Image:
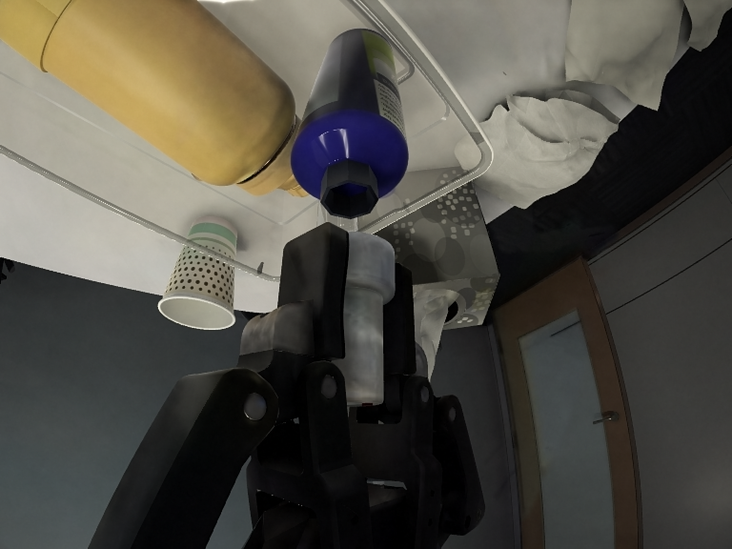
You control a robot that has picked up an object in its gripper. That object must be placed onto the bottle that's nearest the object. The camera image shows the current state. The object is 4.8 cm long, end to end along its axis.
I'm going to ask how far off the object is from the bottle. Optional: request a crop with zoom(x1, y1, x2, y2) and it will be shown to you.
zoom(190, 120, 540, 470)
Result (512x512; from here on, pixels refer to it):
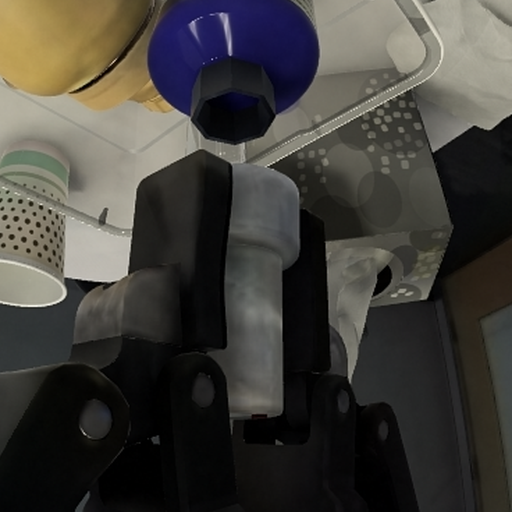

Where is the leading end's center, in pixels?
(236, 197)

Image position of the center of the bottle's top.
(233, 118)

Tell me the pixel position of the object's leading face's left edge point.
(174, 198)

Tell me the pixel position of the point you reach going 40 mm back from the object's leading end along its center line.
(239, 377)

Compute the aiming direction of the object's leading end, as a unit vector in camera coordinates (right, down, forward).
[-0.03, -0.90, 0.44]

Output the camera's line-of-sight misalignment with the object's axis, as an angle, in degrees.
60 degrees

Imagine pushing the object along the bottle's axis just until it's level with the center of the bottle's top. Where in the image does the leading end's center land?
(234, 105)

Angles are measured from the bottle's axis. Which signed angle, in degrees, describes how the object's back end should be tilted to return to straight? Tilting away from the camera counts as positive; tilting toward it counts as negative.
-4°

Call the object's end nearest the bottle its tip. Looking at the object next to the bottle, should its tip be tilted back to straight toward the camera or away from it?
Its tip should be tilted back away from the camera.

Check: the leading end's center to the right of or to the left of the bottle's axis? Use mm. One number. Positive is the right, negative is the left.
+0.3

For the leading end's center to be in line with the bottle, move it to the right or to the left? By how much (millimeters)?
Left, 0.3 mm

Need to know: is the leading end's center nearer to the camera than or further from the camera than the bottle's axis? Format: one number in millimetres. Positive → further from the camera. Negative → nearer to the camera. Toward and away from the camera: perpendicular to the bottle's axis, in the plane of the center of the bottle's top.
-5.0

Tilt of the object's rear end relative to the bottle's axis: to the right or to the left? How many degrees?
Left, 1 degree

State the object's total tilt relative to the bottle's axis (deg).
4 degrees
